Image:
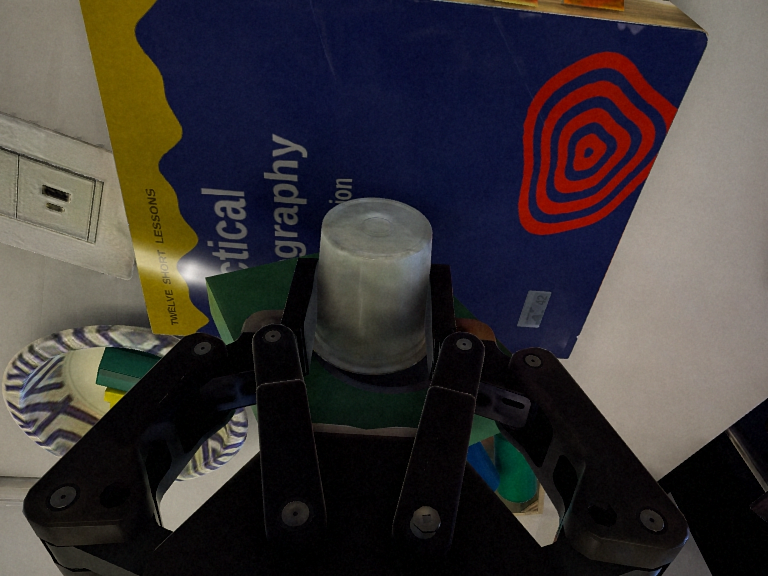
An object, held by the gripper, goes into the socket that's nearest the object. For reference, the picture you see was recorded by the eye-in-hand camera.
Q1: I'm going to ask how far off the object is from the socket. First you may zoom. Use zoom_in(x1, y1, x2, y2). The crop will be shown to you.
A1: zoom_in(220, 170, 530, 480)
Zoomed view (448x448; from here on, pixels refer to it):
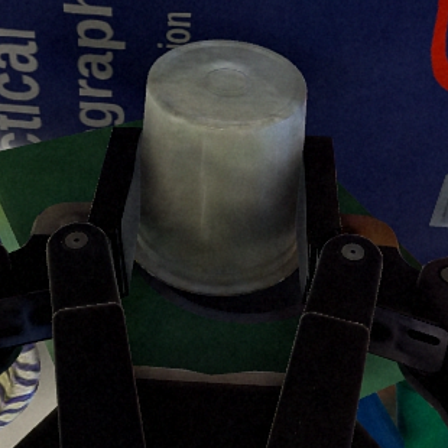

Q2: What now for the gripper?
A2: Tilt the object's tail end 3.4° further from the camera, pivoting on its leading end. Shift the object 6.5 mm to the right and 4.0 mm nearer to the camera. Then guide it straight in.

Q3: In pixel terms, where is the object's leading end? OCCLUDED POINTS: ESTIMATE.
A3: [217, 223]

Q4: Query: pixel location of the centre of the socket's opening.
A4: [240, 240]

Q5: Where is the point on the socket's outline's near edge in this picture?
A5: [235, 313]

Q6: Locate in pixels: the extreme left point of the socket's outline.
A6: [142, 232]

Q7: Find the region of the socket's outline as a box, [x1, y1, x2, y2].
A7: [142, 180, 337, 313]

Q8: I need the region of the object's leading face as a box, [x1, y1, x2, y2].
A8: [122, 162, 311, 296]

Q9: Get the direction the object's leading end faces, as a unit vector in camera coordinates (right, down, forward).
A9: [-0.07, 0.76, 0.64]

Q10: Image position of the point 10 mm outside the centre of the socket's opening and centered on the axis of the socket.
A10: [243, 210]

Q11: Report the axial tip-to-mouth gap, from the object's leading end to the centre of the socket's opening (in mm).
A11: 1.8

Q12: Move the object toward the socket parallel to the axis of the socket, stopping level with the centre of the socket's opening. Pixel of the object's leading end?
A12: [216, 228]

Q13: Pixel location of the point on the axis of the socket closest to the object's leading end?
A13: [240, 235]

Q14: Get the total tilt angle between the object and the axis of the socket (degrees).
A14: 3.4
